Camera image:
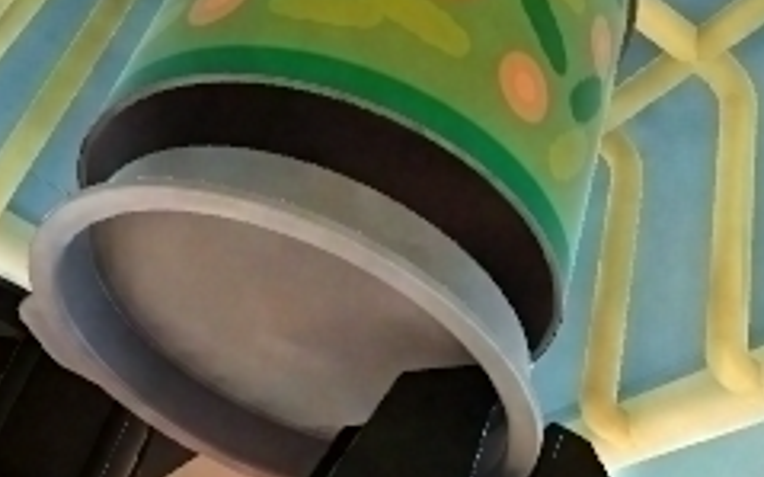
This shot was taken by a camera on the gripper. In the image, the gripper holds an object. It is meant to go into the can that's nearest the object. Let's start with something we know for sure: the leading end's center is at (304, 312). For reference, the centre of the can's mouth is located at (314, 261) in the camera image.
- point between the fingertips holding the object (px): (493, 421)
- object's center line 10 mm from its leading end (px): (274, 376)
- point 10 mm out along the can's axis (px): (288, 325)
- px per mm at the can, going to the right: 7.9
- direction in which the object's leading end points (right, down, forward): [0.33, -0.76, 0.56]
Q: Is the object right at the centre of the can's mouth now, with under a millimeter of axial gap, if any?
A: no
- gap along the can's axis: 5.3 mm
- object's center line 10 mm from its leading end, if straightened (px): (279, 378)
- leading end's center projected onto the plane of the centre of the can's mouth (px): (317, 279)
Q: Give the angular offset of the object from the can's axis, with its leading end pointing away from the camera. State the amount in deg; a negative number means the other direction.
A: +0.8
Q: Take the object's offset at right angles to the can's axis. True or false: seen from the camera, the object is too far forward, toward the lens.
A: False
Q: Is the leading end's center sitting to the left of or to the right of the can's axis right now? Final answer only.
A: right
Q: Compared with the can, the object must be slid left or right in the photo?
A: Left
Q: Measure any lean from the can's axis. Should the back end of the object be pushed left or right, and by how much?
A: Right, 3.3°
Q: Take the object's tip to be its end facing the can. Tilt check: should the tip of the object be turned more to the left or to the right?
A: left
